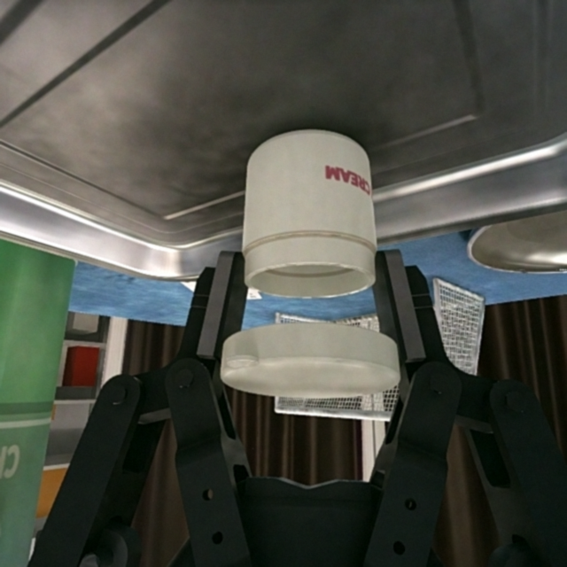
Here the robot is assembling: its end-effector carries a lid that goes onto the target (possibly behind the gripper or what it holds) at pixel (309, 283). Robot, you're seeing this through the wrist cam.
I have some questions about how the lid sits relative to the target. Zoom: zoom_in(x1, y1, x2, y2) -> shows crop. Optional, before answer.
zoom_in(190, 210, 440, 460)
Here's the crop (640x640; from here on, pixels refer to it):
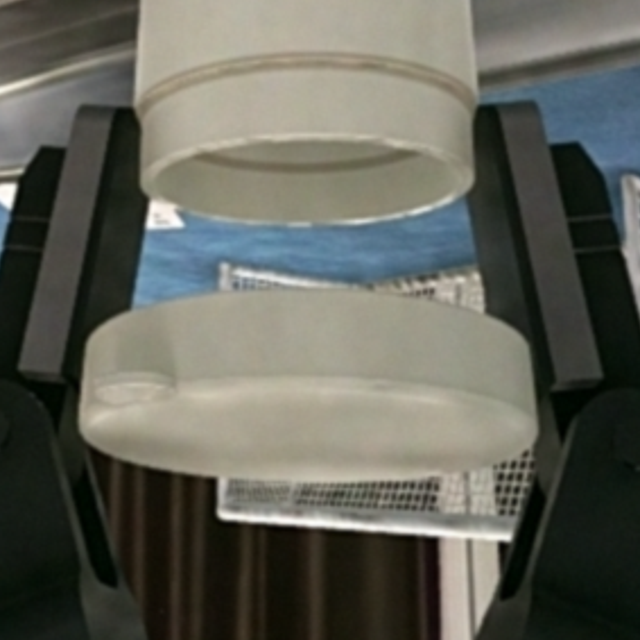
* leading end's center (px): (304, 360)
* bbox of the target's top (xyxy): [140, 135, 475, 226]
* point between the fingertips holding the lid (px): (304, 153)
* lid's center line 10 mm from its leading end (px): (304, 443)
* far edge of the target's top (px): (305, 226)
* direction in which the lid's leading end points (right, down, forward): [0.03, -0.90, 0.43]
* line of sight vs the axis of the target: 75°
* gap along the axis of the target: 24.0 mm
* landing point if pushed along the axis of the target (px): (302, 171)

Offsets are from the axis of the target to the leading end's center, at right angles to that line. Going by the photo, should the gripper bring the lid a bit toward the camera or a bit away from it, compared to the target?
A bit away from the camera, 8.2 mm.

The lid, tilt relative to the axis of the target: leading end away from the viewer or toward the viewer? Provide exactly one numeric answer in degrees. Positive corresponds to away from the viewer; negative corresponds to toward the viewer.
10

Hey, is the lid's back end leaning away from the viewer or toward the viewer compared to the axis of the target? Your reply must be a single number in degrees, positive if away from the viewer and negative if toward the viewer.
-10
